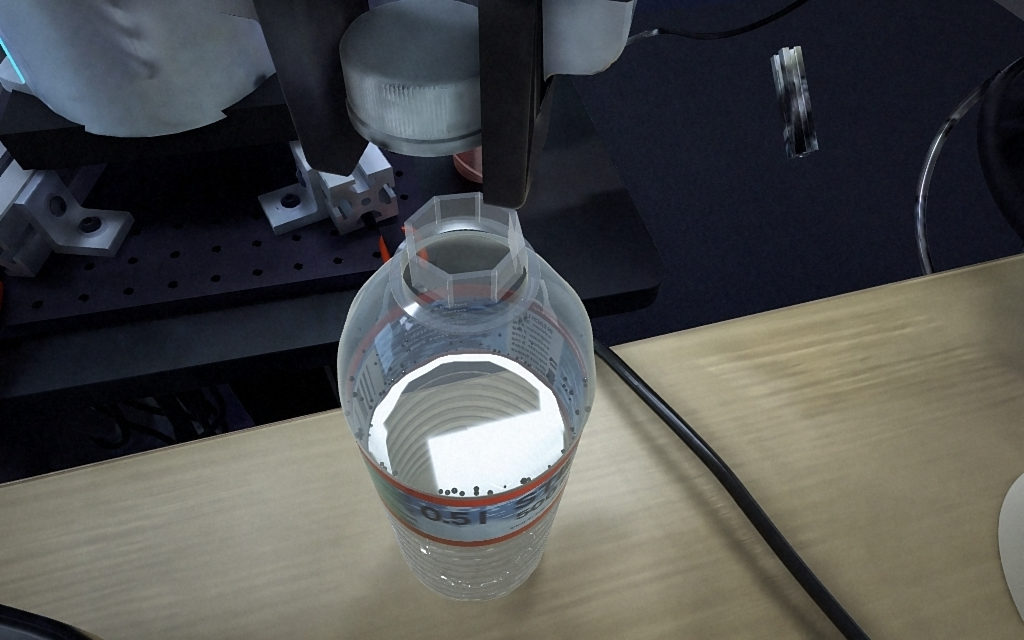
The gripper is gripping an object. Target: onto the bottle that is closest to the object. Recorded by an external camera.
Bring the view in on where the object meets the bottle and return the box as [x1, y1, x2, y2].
[220, 0, 640, 420]
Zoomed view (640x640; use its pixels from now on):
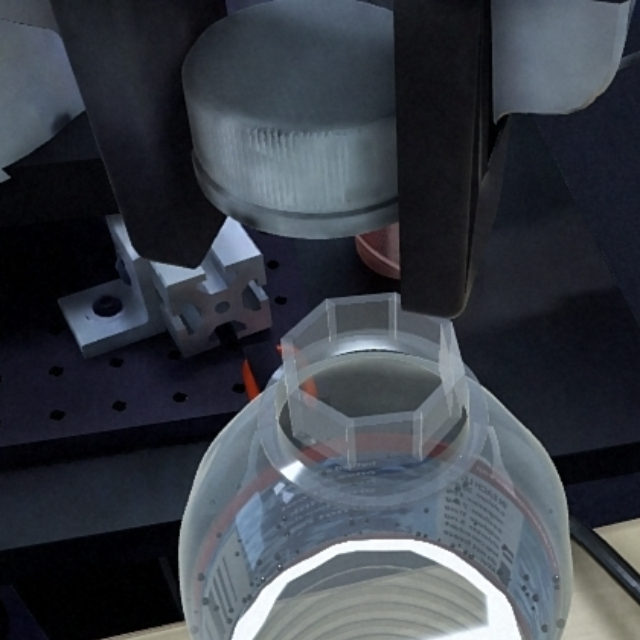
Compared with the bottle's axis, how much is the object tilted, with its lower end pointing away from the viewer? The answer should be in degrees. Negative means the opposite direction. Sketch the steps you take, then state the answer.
If it were straight, the object would be seen about 55° from end-on
It's seen about 56° from end-on
Its upper end leans 56 - 55 = 1° away from the viewer, so its lower end points toward the viewer
Answer: -1
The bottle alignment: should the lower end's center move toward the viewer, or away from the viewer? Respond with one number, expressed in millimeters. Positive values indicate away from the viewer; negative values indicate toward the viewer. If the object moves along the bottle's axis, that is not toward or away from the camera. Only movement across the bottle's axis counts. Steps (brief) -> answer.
Lower end at (322, 159), bottle at (372, 355)
Gap along the axis ≈ 18.7 mm
Pushed straight on, it lands at (331, 283)
Its miss has a component of 73.5 px away from the viewer
Scale that way ≈ 5.56 px/mm
Offset = 73.5 / 5.56 = 13.2 mm
Answer: -13.2
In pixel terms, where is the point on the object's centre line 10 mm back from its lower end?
(315, 76)
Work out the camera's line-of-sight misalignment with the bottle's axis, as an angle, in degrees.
44 deg
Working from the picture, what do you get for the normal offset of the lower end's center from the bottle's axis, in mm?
14.0 mm
